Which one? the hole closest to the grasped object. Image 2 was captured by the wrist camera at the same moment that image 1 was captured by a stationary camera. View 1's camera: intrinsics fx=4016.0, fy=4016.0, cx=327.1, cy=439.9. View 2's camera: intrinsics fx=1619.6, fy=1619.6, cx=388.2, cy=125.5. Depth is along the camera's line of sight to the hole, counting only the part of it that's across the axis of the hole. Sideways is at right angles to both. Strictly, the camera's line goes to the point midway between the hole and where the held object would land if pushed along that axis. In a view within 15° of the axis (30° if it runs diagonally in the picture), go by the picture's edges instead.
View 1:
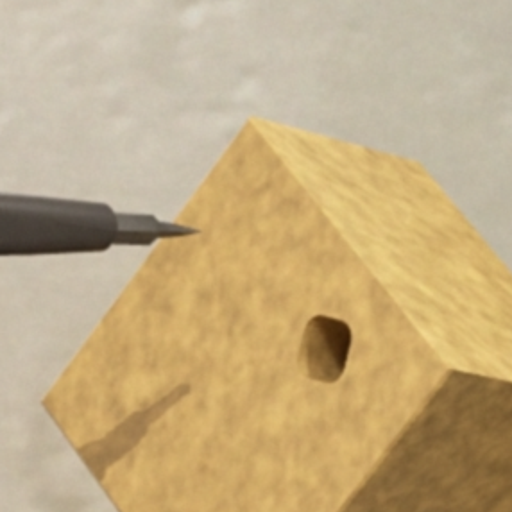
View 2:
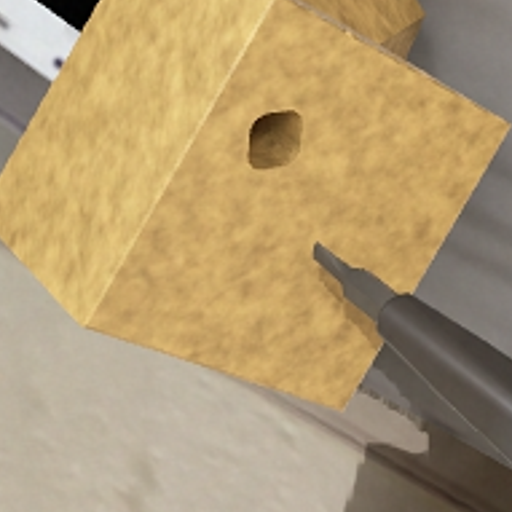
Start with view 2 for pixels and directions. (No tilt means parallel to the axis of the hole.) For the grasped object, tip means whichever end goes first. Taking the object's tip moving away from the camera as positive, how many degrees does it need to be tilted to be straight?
11.7°
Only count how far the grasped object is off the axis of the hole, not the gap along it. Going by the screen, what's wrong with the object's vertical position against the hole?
It's low
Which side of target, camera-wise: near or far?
Near.
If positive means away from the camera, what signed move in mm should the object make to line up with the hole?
+7.9 mm
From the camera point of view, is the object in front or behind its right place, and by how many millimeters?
In front, 7.9 mm
